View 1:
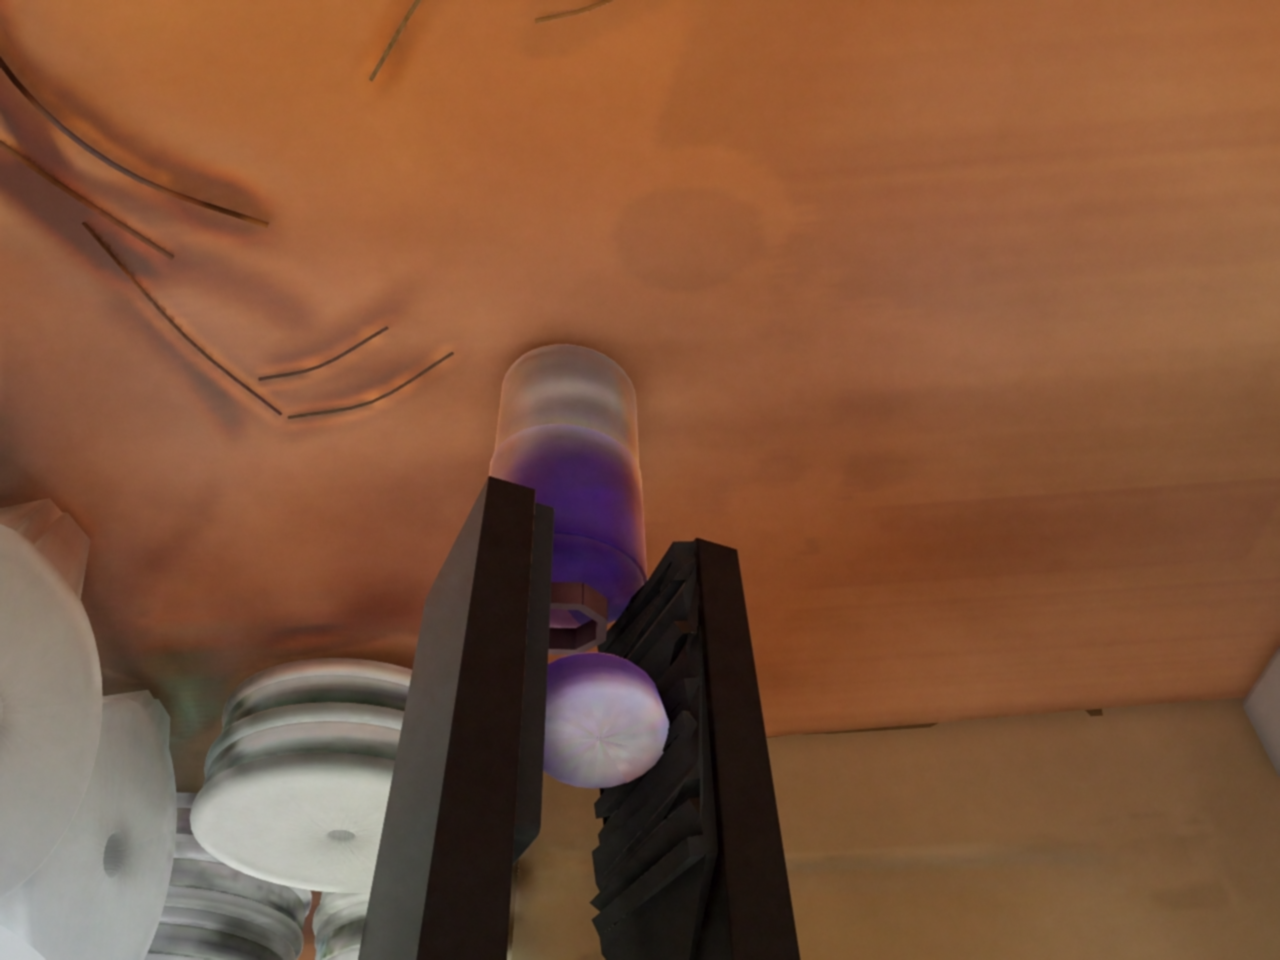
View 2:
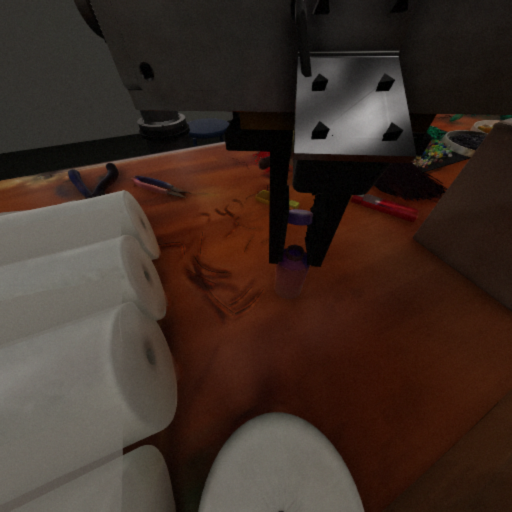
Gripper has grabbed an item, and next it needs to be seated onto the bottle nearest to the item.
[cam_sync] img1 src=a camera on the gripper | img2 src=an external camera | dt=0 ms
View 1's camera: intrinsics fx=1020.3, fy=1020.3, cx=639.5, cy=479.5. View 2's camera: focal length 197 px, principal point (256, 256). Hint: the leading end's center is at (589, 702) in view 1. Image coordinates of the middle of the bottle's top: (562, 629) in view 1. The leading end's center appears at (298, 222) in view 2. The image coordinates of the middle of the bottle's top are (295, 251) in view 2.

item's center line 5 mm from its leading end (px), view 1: (595, 728)
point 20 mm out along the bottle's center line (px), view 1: (558, 757)
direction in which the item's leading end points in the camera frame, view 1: [-0.18, -0.42, 0.89]
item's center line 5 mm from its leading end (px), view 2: (299, 215)
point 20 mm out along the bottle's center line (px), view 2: (299, 230)
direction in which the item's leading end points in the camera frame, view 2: [-0.03, 0.89, 0.46]
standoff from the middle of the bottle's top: 17.9 mm
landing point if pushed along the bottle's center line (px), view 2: (294, 240)
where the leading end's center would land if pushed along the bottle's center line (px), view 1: (590, 587)

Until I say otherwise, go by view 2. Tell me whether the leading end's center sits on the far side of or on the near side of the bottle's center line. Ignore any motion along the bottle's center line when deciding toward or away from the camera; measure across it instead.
far side

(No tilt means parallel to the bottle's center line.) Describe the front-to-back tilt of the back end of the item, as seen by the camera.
Leaning away from the camera

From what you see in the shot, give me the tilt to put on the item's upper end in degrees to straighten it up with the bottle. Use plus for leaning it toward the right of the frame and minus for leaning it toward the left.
4°

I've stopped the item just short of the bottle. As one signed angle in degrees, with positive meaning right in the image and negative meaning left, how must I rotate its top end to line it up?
4°

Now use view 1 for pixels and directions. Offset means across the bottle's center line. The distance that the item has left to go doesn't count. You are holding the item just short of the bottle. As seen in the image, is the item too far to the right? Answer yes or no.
Yes

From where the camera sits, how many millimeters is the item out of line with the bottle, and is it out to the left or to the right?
3.9 mm, to the right
